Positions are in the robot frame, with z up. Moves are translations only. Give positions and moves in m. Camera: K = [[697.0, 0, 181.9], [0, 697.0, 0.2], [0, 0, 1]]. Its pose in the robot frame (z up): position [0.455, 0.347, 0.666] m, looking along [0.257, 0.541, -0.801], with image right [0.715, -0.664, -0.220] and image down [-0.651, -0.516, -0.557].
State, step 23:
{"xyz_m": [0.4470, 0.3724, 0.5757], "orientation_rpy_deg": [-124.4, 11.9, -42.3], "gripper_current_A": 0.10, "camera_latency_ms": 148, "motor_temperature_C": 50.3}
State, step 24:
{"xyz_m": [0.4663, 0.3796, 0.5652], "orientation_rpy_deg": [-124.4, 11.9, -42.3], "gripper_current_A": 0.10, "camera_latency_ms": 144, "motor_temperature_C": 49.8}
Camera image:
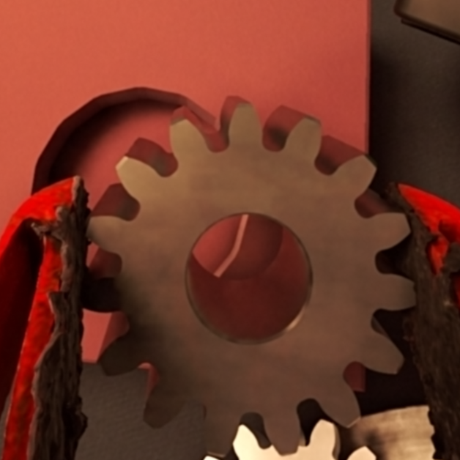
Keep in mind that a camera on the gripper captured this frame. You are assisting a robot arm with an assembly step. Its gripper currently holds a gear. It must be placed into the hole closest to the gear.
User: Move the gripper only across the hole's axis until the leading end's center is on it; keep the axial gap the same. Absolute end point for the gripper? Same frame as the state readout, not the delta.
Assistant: [0.4582, 0.3951, 0.5706]

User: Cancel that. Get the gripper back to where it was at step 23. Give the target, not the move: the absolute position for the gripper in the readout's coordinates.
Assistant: [0.4470, 0.3724, 0.5757]
